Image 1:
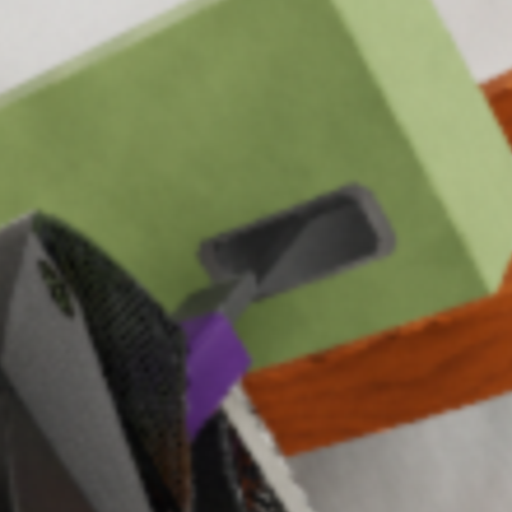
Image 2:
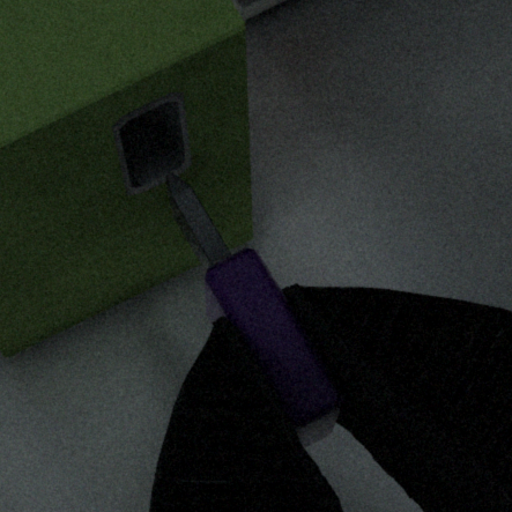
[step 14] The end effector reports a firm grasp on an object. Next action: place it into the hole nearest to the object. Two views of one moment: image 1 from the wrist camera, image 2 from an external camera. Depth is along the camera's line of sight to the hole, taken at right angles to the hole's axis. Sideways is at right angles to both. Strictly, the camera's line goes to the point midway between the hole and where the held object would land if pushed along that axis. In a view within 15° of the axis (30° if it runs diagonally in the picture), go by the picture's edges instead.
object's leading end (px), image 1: (234, 280)
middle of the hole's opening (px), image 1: (293, 248)
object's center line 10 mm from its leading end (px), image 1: (201, 319)
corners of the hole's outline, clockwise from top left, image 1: (207, 245), (352, 190), (385, 250), (239, 301)
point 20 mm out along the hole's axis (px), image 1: (236, 320)
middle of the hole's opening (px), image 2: (153, 146)
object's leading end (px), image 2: (169, 180)
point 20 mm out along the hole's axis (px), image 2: (214, 255)
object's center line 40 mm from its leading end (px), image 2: (300, 401)
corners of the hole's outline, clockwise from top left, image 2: (118, 125), (177, 97), (186, 164), (132, 191)
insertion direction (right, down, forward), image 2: [-0.40, -0.82, 0.41]
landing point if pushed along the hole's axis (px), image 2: (162, 168)
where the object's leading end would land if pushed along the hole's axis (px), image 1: (241, 273)
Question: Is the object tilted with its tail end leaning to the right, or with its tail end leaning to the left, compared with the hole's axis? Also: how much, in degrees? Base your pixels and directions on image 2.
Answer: right, 2°
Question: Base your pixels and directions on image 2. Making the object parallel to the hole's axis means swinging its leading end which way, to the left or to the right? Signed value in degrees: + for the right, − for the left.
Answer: 2
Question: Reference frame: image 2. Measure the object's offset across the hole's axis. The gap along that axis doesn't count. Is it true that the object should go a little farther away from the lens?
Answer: No
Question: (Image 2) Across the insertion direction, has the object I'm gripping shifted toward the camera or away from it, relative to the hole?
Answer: It has shifted away from the camera.
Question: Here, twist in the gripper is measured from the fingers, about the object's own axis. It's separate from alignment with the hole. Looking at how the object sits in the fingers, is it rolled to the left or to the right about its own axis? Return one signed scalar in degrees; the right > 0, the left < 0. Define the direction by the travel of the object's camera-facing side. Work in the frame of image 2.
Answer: -1
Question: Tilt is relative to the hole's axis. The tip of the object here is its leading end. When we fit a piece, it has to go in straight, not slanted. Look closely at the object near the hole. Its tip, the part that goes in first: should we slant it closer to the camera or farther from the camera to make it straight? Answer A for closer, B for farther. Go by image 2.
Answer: B
